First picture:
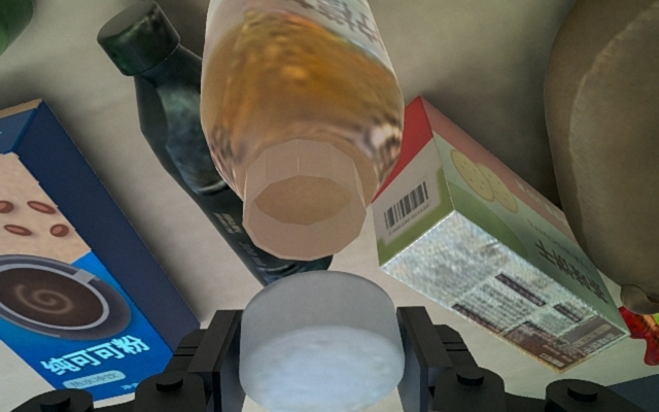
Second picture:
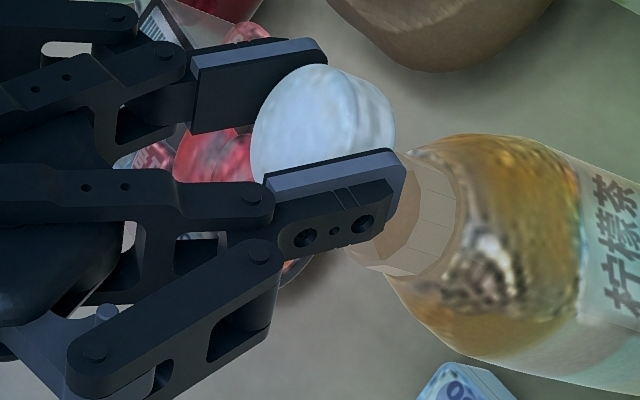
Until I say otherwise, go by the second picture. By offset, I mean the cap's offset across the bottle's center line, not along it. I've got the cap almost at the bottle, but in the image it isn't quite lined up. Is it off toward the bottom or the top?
top

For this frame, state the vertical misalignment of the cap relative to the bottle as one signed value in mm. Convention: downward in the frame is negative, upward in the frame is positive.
+12 mm

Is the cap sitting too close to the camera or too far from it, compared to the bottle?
Too close

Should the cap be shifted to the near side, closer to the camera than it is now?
No
